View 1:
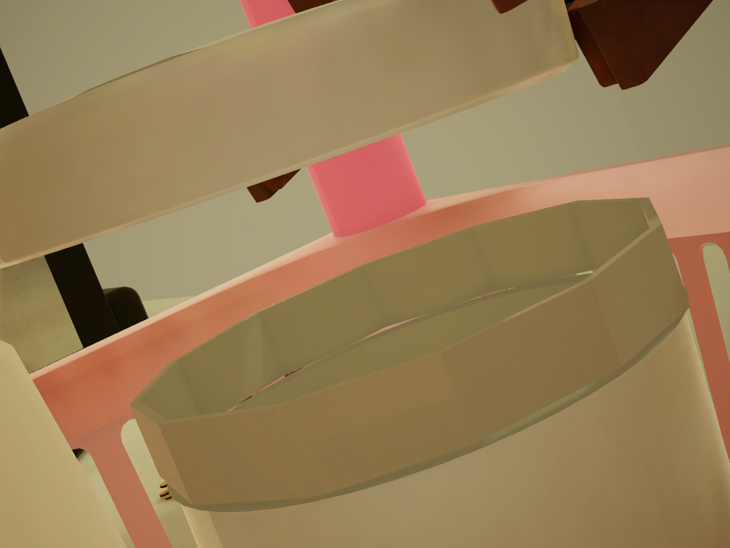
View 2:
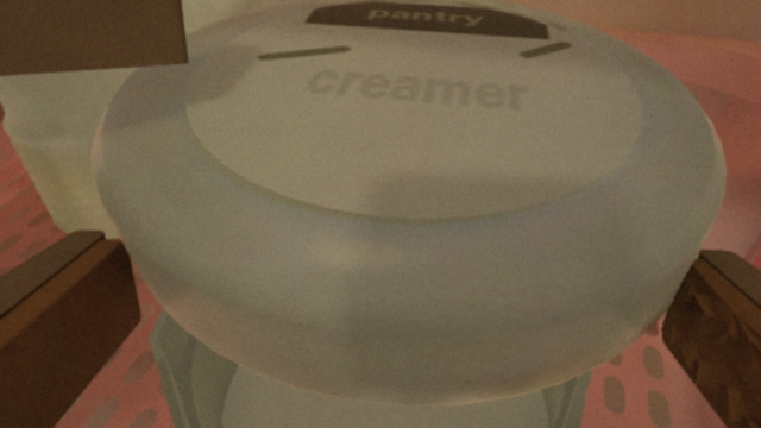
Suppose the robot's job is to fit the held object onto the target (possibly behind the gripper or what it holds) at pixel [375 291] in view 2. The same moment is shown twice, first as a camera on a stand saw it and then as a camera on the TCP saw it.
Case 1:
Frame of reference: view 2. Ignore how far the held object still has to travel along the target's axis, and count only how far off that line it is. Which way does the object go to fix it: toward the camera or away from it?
Toward the camera, 6.4 mm.

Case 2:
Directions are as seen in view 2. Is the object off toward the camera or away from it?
away

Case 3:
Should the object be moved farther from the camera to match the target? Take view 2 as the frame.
No

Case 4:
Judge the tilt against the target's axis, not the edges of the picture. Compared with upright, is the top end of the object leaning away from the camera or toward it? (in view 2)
toward

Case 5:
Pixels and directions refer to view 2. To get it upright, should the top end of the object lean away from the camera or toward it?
away

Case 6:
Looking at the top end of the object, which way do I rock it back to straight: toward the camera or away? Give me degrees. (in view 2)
Away from the camera, 3°

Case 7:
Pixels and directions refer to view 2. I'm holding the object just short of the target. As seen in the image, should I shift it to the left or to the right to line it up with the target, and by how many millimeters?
To the left, 5.2 mm
